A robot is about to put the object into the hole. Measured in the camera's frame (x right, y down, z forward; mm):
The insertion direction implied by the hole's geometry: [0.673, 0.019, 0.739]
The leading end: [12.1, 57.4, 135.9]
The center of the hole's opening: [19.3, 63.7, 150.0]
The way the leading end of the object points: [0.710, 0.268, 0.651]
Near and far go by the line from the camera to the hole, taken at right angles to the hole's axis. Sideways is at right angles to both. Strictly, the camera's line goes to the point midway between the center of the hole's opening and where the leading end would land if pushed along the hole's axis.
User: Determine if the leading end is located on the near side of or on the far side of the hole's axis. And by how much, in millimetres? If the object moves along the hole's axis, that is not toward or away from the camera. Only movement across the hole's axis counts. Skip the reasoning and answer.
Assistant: 6.9 mm to the near side

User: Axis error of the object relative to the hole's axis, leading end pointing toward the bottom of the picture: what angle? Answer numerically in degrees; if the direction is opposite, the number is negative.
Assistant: +15

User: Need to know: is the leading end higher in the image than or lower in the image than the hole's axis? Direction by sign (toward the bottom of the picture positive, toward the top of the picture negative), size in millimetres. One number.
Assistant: -2.6
